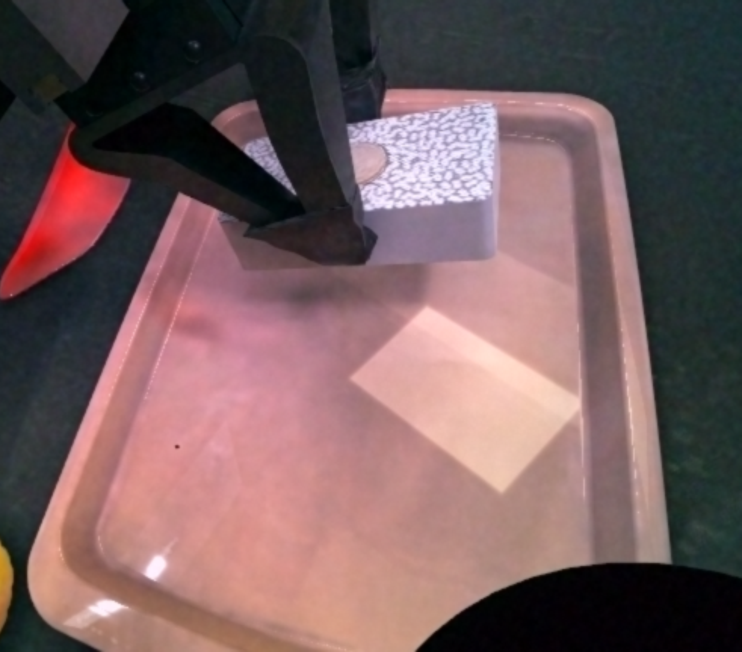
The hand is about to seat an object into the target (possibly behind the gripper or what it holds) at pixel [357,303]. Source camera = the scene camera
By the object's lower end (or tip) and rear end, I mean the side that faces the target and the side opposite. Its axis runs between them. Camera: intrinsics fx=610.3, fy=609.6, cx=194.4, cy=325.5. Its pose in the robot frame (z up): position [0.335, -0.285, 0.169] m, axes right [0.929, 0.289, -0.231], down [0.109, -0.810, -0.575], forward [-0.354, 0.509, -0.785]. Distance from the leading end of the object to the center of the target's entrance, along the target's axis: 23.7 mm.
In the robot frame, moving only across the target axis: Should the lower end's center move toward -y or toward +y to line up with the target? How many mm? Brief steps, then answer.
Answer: Move to the right ≈ -2.8 mm, along [0.99, 0.16, 0.00]
Move further from the camera ≈ -12.8 mm, along [-0.16, 0.99, 0.00]
y: -2.8 × 0.16 + -12.8 × 0.99 = -13.1 mm
Final answer: -y, 13.1 mm
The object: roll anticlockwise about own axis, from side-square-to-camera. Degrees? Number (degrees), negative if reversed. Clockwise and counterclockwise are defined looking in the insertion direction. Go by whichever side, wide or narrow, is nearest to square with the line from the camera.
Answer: -19
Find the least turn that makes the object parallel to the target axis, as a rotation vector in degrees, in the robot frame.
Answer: [0, 10, 0]
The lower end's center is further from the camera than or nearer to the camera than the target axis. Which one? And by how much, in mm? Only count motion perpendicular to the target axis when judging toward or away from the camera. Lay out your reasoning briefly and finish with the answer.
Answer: Lower end at x=364, y=220, target at x=357, y=303
Gap along the axis ≈ 23.7 mm
Pushed straight in, it lands at x=365, y=272
Its miss has a component of 31.3 px further from the camera
Scale that way ≈ 2.45 px/mm
Offset = 31.3 / 2.45 = 12.8 mm
Final answer: further, 12.8 mm
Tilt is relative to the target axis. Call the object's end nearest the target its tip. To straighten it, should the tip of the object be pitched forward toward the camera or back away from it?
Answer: The tip should be pitched back away from the camera.
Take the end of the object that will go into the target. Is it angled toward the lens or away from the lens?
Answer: Toward the lens
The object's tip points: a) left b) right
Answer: b
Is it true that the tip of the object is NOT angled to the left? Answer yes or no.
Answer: yes
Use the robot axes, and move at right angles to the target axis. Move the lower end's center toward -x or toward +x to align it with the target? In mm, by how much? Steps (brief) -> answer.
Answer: Move to the right ≈ -2.8 mm, along [0.99, 0.16, 0.00]
Move further from the camera ≈ -12.8 mm, along [-0.16, 0.99, 0.00]
x: -2.8 × 0.99 + -12.8 × -0.16 = -0.7 mm
Final answer: -x, 0.7 mm
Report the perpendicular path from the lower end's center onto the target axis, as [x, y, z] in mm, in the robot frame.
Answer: [-0.7, -13.1, 0.0]
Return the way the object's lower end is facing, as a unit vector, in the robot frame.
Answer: [0.18, 0.00, -0.98]
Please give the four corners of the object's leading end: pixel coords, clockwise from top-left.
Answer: x=267, y=190, x=500, y=163, x=496, y=260, x=240, y=272
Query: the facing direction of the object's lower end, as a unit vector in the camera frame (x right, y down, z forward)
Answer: [0.39, 0.59, 0.71]
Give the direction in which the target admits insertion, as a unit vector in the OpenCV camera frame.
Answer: [0.23, 0.58, 0.78]
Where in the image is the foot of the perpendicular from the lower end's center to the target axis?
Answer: x=355, y=253
